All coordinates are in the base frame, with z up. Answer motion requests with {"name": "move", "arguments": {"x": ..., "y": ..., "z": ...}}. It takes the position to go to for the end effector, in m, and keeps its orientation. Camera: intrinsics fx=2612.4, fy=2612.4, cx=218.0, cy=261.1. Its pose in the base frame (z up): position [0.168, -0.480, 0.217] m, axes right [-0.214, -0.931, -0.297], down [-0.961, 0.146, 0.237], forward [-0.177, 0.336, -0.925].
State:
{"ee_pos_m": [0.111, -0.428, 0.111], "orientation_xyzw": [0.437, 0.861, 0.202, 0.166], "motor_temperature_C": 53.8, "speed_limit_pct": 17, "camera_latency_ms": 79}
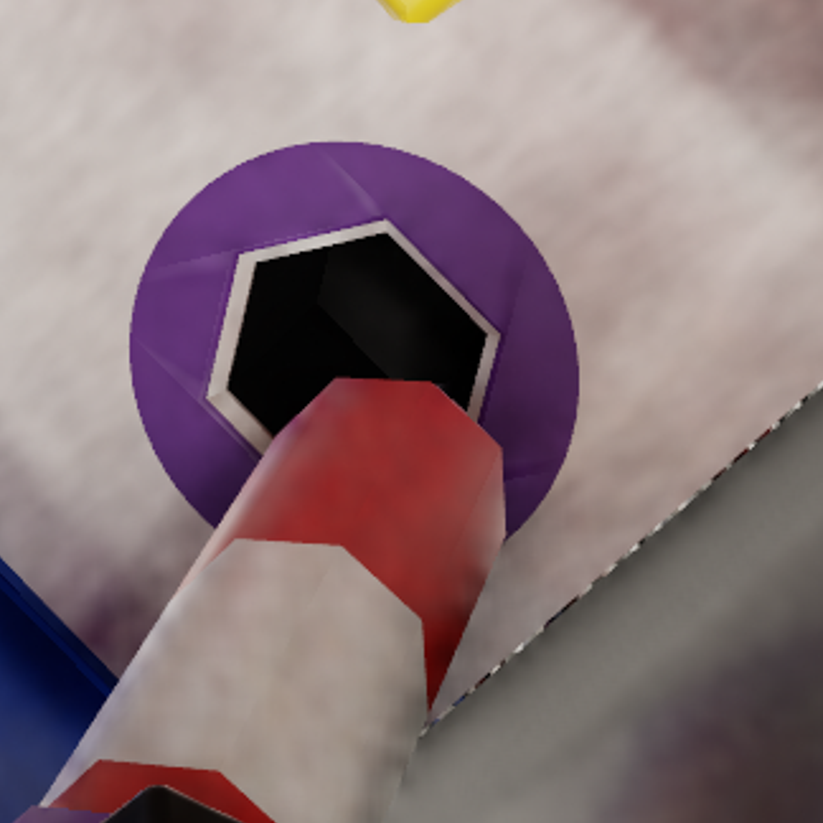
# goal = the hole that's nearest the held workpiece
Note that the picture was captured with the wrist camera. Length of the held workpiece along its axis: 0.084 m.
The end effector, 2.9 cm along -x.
{"name": "move", "arguments": {"x": 0.082, "y": -0.428, "z": 0.111}}
